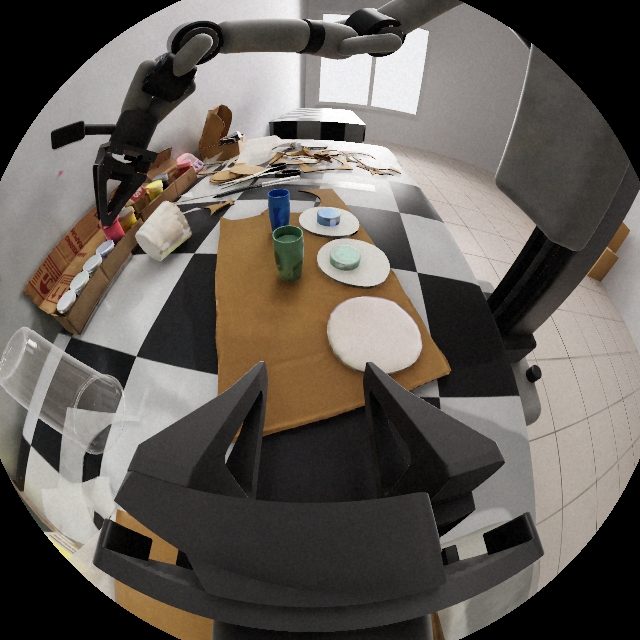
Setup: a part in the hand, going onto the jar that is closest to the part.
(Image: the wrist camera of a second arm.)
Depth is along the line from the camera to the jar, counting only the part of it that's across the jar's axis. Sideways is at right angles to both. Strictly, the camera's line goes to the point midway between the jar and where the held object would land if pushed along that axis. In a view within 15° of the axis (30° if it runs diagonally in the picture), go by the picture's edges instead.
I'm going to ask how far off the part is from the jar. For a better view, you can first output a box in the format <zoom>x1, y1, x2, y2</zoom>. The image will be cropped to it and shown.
<zoom>60, 160, 160, 260</zoom>
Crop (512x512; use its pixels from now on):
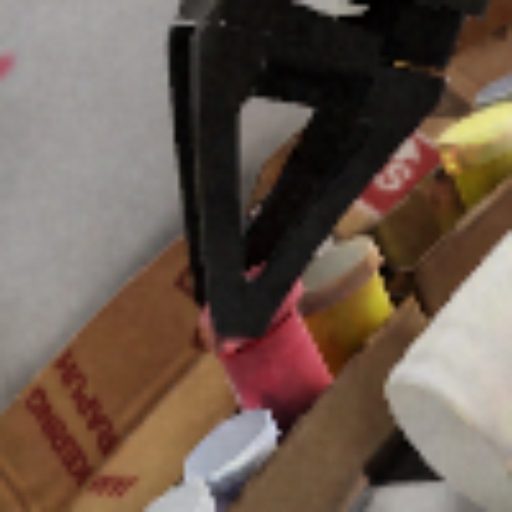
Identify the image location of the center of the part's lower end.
(256, 317)
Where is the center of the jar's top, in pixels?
(255, 329)
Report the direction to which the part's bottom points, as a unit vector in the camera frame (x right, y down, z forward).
[-0.05, 0.57, 0.82]
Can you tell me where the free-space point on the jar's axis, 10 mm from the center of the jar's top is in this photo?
(240, 298)
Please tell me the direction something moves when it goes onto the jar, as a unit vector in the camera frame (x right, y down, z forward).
[-0.04, 0.59, 0.81]
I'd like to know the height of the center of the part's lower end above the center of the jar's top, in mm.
1.5 mm
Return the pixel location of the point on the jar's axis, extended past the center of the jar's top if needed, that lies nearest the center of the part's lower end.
(252, 324)
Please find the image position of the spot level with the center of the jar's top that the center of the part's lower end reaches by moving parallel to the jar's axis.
(258, 321)
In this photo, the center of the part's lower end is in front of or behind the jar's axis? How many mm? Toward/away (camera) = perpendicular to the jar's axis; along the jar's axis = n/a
Hard to tell from this view: somewhere between 8.0 mm in front and 13.0 mm behind. A closer look or another angle would help.
